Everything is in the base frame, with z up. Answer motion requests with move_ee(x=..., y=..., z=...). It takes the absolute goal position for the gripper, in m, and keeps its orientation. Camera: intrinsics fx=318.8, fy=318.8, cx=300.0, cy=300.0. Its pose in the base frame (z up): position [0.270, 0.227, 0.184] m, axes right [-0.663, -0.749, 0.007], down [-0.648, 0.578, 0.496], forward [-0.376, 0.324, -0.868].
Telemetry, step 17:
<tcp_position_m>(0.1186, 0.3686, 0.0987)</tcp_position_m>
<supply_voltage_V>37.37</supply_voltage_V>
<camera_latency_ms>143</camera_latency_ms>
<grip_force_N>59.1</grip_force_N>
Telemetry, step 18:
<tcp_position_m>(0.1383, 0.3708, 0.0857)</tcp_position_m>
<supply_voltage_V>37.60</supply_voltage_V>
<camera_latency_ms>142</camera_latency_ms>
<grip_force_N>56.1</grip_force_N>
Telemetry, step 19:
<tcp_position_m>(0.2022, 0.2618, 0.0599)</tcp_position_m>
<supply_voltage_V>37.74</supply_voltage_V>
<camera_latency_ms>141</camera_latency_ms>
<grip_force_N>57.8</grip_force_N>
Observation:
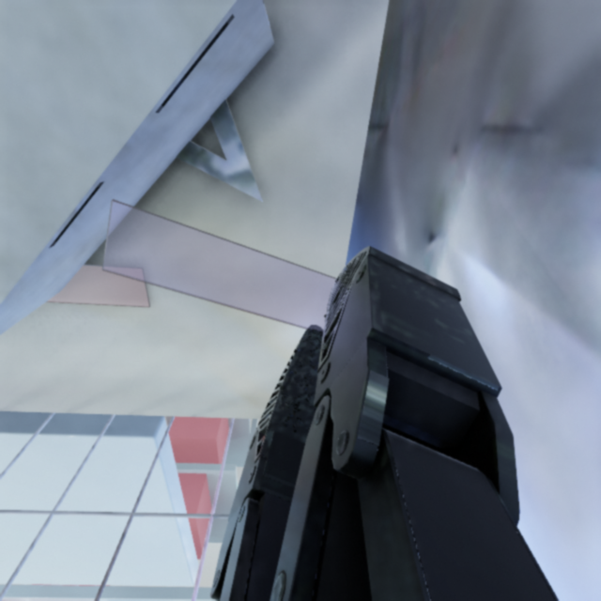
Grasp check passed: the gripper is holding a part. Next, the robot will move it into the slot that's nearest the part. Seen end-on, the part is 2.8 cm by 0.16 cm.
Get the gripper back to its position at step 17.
move_ee(x=0.1186, y=0.3686, z=0.0987)
